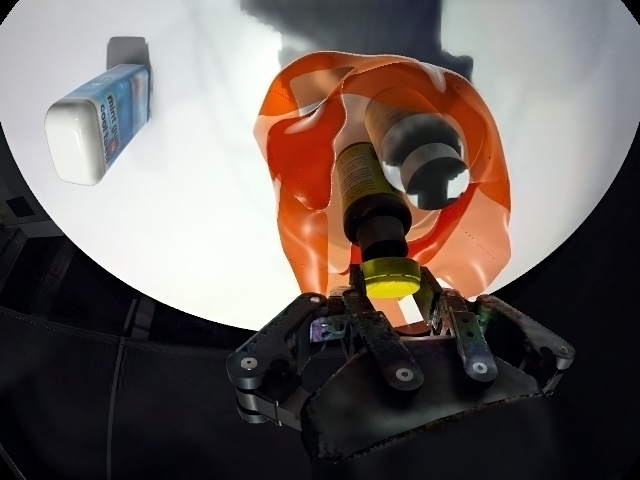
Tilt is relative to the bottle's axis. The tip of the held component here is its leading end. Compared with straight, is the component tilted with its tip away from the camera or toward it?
It's tilted with its tip toward the camera.

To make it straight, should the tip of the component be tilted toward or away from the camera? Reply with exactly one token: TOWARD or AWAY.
AWAY

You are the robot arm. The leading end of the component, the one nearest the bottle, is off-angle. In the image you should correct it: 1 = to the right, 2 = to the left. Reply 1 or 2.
2

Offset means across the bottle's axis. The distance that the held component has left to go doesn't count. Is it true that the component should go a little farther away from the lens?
No
